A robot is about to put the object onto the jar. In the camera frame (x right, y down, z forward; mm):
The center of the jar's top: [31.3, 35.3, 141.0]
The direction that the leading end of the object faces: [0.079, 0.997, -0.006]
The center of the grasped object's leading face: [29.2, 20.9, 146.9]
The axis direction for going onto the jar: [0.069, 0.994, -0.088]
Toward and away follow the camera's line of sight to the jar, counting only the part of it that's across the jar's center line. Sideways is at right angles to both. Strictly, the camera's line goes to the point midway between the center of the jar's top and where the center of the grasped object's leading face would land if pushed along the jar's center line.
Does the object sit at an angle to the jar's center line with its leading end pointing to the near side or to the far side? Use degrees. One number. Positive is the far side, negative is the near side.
5

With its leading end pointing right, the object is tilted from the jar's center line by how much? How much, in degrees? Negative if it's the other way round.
0

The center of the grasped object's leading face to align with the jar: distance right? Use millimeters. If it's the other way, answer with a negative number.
2.0

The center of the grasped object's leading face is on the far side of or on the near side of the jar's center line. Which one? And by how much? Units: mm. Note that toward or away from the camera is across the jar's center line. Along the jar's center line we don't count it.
Far side, 4.3 mm
